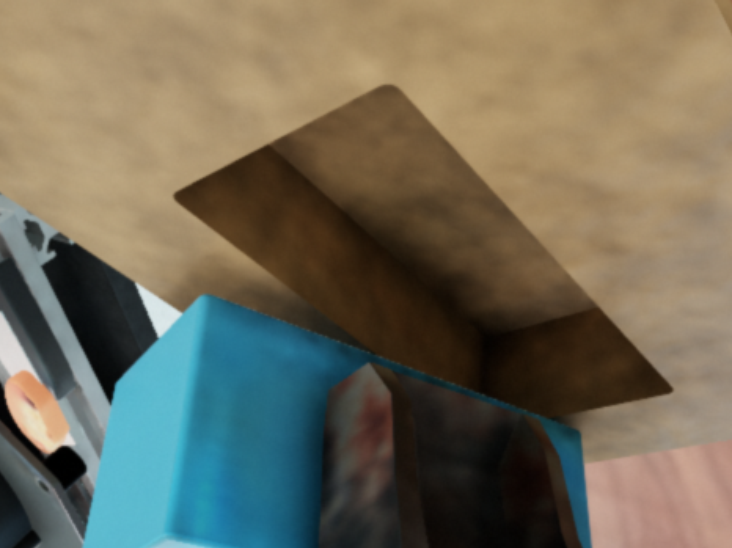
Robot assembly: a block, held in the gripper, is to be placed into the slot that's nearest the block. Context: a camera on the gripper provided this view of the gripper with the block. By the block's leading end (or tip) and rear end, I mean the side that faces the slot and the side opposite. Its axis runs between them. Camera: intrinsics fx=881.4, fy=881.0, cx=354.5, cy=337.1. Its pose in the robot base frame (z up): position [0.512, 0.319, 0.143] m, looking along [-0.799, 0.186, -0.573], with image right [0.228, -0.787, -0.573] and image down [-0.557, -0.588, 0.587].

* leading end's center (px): (355, 407)
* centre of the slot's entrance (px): (446, 303)
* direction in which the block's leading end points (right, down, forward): [0.04, -0.86, 0.51]
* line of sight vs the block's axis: 64 deg
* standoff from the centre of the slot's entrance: 4.1 mm
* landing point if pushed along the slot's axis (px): (359, 382)
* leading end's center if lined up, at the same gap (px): (443, 331)

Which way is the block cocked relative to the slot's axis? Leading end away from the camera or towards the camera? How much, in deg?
0 deg

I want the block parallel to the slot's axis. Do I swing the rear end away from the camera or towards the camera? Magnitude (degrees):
0 deg

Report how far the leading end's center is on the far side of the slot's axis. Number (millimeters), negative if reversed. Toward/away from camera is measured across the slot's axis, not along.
23.4

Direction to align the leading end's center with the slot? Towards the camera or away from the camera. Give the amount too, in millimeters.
23.4 mm towards

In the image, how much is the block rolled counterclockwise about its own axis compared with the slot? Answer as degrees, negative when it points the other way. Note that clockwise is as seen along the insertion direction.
17

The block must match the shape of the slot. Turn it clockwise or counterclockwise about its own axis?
clockwise

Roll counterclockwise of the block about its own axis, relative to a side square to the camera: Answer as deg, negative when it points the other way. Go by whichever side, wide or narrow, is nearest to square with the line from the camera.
-33

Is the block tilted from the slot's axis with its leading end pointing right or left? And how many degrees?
6 deg left

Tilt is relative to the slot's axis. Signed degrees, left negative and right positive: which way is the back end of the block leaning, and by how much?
+6°

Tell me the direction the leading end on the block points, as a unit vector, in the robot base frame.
[0.08, 0.57, -0.82]

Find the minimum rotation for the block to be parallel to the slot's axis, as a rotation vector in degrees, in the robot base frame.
[-6, 0, -1]
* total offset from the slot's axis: 25.5 mm
